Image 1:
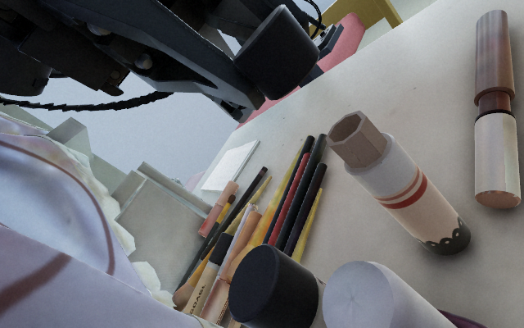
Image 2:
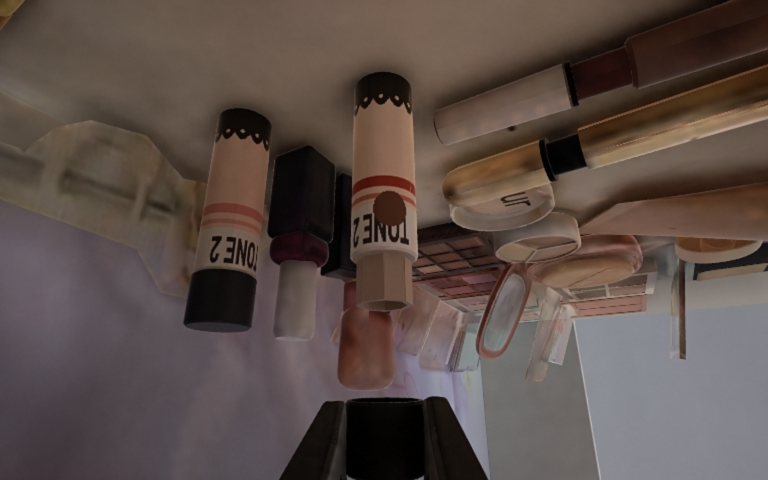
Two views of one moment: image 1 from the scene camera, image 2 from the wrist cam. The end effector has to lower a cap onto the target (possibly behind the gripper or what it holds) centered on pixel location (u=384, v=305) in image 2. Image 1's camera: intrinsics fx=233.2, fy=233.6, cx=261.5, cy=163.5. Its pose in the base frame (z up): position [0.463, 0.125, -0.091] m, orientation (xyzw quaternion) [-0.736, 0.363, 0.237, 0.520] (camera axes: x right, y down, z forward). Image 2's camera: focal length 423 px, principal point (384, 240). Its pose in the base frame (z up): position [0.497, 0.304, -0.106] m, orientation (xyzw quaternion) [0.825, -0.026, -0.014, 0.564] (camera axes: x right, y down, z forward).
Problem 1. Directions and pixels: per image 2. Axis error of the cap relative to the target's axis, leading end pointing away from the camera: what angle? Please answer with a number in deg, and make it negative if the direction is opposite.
-5
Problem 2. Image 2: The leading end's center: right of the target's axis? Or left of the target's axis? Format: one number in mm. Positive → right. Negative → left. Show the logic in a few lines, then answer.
Leading end at (385, 399), target at (384, 305)
Gap along the axis ≈ 23.7 mm
Pushed straight on, it lands at (384, 304)
Its miss has a component of 0.0 px left
Scale that way ≈ 3.74 px/mm
Offset = 0.0 / 3.74 = 0.0 mm
Answer: 0.0
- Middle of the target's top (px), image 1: (344, 128)
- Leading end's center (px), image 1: (293, 76)
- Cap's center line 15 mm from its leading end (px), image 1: (258, 36)
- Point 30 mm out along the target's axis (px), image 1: (280, 60)
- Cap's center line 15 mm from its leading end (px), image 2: (385, 467)
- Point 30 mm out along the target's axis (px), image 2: (385, 427)
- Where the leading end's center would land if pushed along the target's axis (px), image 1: (341, 127)
